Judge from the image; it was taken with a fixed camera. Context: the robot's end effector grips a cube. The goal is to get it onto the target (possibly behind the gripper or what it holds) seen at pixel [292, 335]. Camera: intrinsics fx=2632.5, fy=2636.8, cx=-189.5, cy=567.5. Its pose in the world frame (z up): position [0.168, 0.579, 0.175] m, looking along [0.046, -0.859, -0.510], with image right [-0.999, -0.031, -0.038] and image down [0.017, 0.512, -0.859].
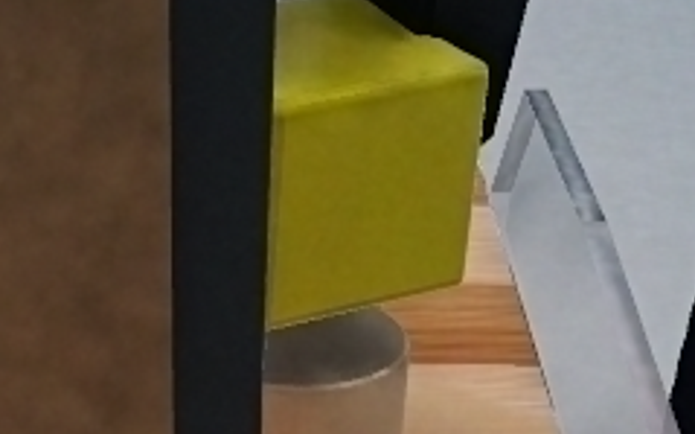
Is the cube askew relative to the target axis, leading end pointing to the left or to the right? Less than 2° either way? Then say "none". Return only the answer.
none

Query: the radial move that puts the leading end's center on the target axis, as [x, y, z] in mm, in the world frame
[0.0, 0.0, 0.0]

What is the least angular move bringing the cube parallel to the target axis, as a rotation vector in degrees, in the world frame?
[1, 1, 0]

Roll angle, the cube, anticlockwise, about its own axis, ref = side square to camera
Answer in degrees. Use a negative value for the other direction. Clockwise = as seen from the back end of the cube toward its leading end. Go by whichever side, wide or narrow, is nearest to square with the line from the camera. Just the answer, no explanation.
34.1

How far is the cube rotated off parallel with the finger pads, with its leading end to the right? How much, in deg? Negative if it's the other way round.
0.1

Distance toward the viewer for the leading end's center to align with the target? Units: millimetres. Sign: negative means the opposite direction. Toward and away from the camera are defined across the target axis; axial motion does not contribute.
0.0

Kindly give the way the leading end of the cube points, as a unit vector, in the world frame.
[0.01, -0.02, -1.00]

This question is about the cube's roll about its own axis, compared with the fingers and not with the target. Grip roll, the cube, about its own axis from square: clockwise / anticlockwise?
Anticlockwise
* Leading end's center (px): (297, 264)
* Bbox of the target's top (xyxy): [177, 287, 409, 387]
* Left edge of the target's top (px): (176, 329)
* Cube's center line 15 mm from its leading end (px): (306, 151)
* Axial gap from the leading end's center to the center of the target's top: 9.6 mm
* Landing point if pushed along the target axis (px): (292, 334)
